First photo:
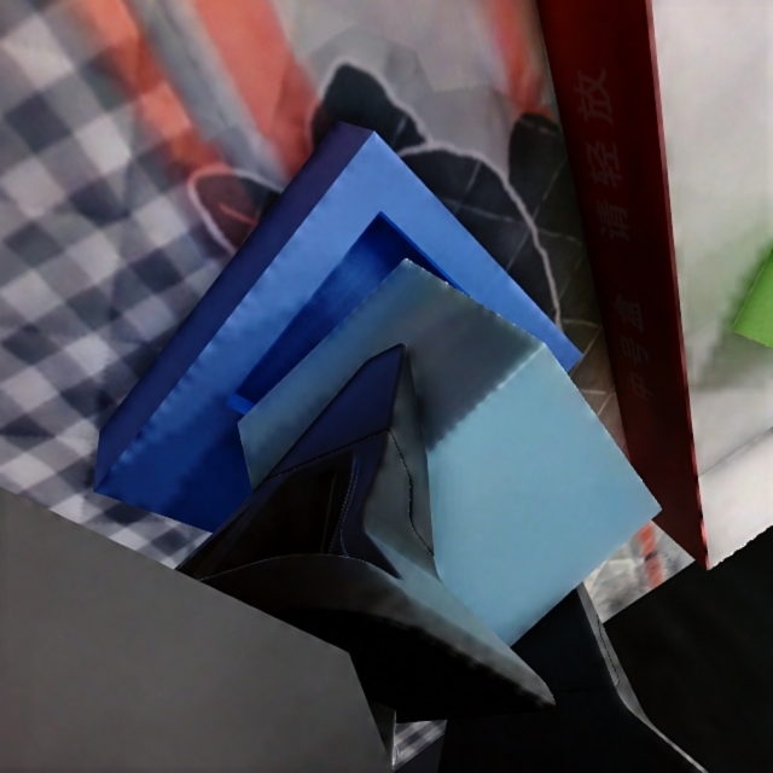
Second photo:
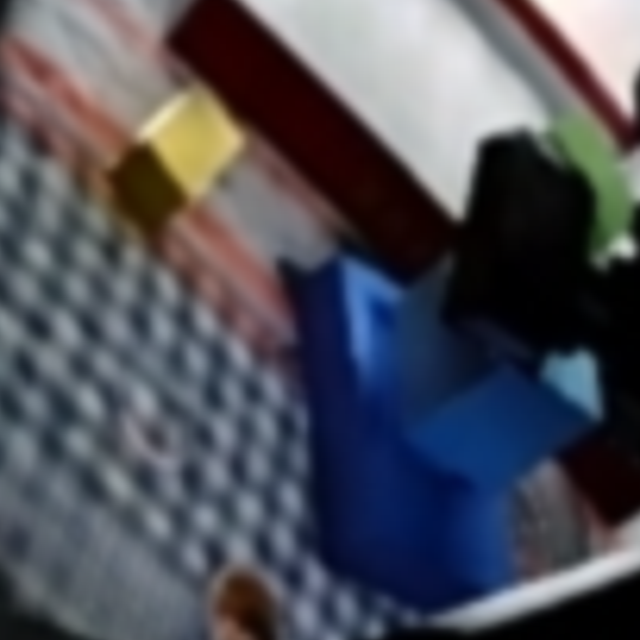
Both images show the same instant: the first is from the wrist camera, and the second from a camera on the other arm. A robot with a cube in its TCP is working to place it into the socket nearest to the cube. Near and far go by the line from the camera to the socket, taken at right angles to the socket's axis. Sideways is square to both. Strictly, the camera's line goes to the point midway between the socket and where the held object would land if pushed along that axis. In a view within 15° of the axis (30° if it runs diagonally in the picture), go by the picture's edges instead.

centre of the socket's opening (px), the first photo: [383, 369]
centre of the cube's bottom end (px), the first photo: [389, 406]
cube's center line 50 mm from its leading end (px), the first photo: [473, 517]
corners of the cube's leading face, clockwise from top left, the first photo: [236, 422], [405, 256], [517, 392], [377, 524]
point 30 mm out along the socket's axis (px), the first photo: [427, 425]
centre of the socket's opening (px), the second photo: [420, 389]
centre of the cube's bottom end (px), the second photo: [443, 399]
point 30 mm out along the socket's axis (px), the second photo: [476, 353]
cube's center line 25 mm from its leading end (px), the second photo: [487, 365]
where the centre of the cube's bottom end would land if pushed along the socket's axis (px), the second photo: [429, 408]
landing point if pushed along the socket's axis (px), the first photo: [380, 392]
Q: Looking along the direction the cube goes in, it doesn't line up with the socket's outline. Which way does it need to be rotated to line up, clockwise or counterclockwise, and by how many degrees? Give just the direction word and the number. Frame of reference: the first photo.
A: counterclockwise 7.4
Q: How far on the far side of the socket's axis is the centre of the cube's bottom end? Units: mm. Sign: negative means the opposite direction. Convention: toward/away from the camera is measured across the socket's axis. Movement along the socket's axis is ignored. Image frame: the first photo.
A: 6
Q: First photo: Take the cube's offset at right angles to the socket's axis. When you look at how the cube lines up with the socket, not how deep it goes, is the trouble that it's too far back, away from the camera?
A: Yes
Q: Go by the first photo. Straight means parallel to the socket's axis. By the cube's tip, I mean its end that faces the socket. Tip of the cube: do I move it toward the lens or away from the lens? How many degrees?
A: Toward the lens, 3.9°
